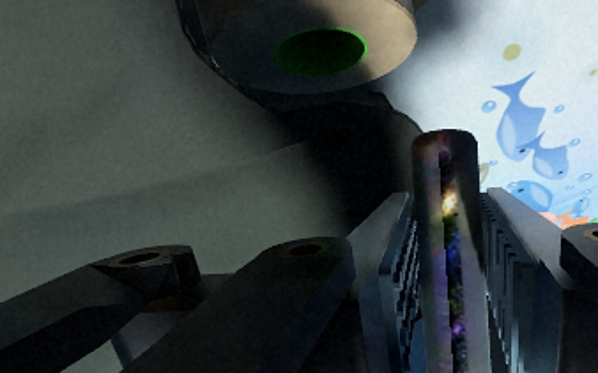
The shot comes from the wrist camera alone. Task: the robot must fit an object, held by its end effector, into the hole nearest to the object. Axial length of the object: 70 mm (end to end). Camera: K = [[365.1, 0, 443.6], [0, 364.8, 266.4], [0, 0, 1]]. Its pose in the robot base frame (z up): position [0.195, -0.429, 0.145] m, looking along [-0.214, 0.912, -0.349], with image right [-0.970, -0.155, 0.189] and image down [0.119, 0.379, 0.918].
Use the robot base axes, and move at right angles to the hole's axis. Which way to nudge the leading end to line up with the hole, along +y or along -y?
-y

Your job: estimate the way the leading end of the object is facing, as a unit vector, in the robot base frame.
[-0.05, -0.44, -0.90]

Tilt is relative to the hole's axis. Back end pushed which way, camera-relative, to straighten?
Away from the camera.

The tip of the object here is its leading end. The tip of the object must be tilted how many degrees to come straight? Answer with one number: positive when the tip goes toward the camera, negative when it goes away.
+3°

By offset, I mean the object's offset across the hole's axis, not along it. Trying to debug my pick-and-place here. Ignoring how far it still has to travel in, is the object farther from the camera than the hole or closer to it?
Farther

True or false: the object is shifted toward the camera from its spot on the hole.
False

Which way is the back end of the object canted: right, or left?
It's canted left.
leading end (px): (443, 138)
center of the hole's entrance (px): (322, 54)
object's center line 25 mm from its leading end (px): (448, 233)
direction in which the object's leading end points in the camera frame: [-0.05, -1.00, -0.07]
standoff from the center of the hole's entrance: 20 mm
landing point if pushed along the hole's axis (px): (426, 58)
